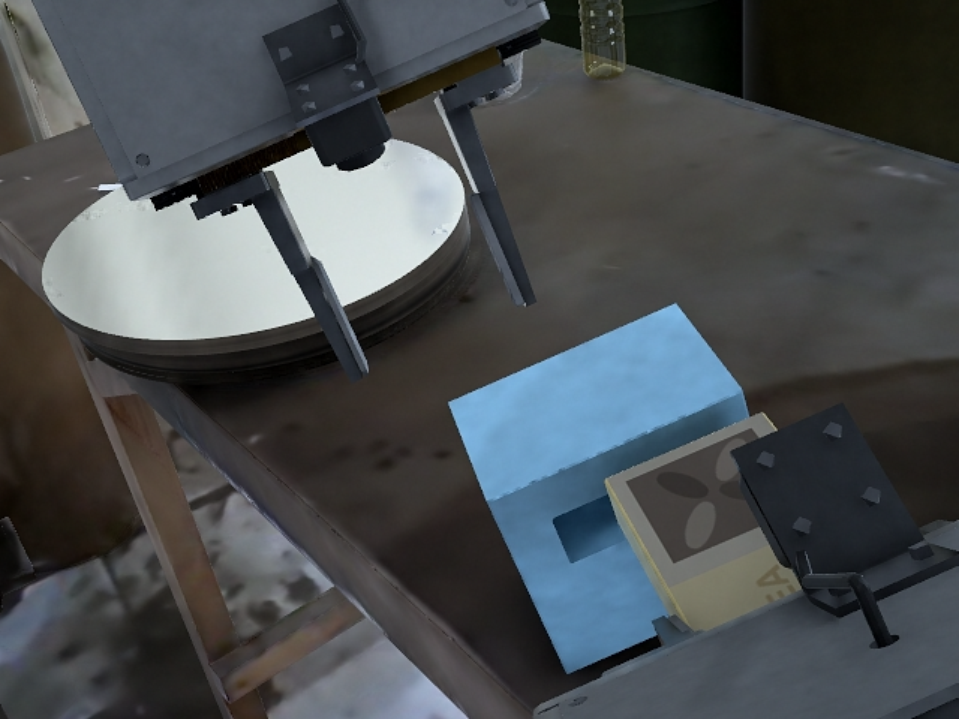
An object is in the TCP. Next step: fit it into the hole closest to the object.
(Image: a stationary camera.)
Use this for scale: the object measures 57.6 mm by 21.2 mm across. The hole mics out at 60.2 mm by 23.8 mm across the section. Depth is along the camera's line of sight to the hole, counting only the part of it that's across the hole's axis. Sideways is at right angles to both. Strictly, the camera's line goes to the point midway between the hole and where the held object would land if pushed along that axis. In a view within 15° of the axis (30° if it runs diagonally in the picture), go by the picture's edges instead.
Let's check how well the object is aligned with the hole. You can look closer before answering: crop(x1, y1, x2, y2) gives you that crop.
crop(450, 180, 880, 610)
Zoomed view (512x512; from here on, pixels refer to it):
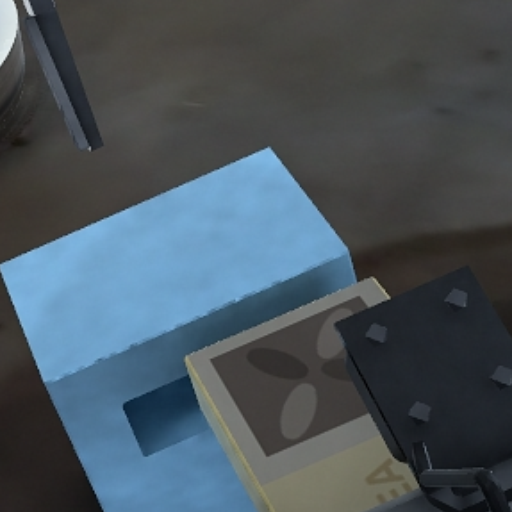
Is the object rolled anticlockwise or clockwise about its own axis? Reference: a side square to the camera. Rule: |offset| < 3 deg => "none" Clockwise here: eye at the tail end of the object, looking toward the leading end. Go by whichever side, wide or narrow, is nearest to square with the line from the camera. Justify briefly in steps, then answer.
Across its leading end, its midline runs from [191, 382] to [378, 301]
Square to the camera, that would run from [199, 397] to [372, 285]
So it's rolled about 14° clockwise
=> Clockwise
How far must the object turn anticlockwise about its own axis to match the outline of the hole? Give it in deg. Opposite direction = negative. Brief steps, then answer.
Across its leading end, its midline runs from [191, 382] to [378, 301]
Matched to the hole, that would run from [191, 383] to [378, 299]
So it's rolled about 2° clockwise
=> 2
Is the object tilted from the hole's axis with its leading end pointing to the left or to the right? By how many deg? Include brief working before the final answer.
Leading end at [285, 341]
50 mm back along its center line: [364, 459]
If it were straight, that would be at [361, 461]
The difference has a component of 3.2 px to the right
At about 4.02 px/mm, that's 3.2 / 4.02 = 0.8 mm
Its tail end leans asin(0.8 / 50) = 1° that way, so its leading end points to the left
=> Left, 1 deg
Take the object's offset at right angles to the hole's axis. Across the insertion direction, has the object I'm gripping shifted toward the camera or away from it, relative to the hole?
It has shifted toward the camera.
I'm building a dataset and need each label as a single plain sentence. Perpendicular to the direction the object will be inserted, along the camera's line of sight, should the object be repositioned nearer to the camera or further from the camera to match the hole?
It should be repositioned further from the camera.
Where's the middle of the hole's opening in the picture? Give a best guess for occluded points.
[226, 390]
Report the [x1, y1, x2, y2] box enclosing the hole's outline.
[121, 320, 327, 457]
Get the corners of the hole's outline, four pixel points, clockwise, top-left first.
[121, 404], [311, 320], [327, 377], [143, 457]
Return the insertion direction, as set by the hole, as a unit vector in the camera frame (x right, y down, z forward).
[-0.24, -0.52, 0.82]
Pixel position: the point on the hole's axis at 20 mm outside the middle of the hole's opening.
[250, 434]
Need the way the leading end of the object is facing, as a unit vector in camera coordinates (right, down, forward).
[-0.25, -0.52, 0.82]
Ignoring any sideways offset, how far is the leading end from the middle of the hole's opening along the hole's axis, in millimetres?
13.0 mm
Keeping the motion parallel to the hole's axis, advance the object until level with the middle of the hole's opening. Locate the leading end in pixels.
[267, 314]
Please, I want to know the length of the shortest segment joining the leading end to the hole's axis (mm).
28.0 mm
